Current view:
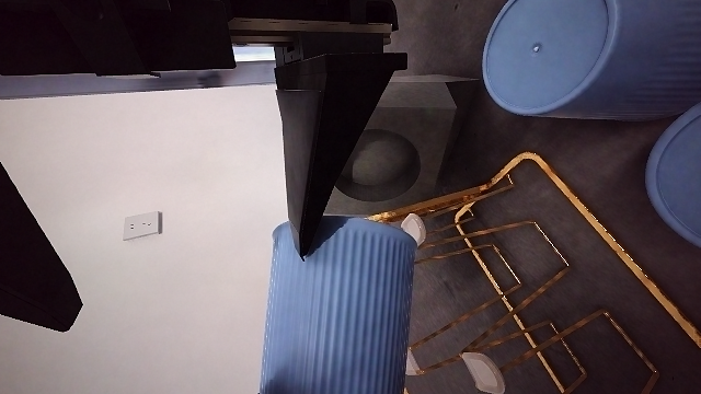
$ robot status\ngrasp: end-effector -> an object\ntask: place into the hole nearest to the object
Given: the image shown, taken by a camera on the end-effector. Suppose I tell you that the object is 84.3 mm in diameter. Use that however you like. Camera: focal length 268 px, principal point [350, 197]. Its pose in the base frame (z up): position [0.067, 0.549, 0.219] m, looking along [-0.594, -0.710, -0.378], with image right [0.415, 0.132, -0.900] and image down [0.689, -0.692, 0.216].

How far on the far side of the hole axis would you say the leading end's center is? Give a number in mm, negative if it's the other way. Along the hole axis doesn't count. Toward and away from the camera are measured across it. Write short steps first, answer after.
Leading end at [344, 244], hole at [373, 170]
Gap along the axis ≈ 109.8 mm
Pushed straight in, it lands at [353, 140]
Its miss has a component of 28.7 px to the near side
Scale that way ≈ 0.88 px/mm
Offset = 28.7 / 0.88 = 32.6 mm
So: -32.6

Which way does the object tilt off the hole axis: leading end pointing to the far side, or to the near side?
Near side

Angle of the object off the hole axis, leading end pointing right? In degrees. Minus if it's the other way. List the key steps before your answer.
Leading end at [344, 244]
50 mm back along its center line: [336, 339]
If it were straight, that would be at [337, 334]
The difference has a component of 2.8 px left
At about 2.06 px/mm, that's 2.8 / 2.06 = 1.4 mm
Its back end leans asin(1.4 / 50) = 2° that way, so its leading end points right
So: 2

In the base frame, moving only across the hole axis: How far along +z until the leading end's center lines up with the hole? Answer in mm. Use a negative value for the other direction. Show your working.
Move right ≈ 19.4 mm, along [0.46, 0.14, -0.88]
Move to the far side ≈ 32.7 mm, along [0.07, -0.99, -0.13]
z: 19.4 × -0.88 + 32.7 × -0.13 = -21.3 mm
So: -21.3

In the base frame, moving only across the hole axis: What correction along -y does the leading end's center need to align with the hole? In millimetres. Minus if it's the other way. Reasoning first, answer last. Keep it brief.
Move right ≈ 19.4 mm, along [0.46, 0.14, -0.88]
Move to the far side ≈ 32.7 mm, along [0.07, -0.99, -0.13]
y: 19.4 × 0.14 + 32.7 × -0.99 = -29.7 mm
So: 29.7

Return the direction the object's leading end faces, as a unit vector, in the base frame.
[-0.86, 0.28, -0.44]

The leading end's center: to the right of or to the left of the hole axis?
Left

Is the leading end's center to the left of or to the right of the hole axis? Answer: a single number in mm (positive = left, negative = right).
19.4
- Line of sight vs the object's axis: 72°
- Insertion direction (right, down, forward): [0.05, -0.71, 0.70]
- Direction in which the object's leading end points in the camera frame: [0.08, -0.88, 0.47]
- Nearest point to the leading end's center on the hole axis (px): [374, 273]
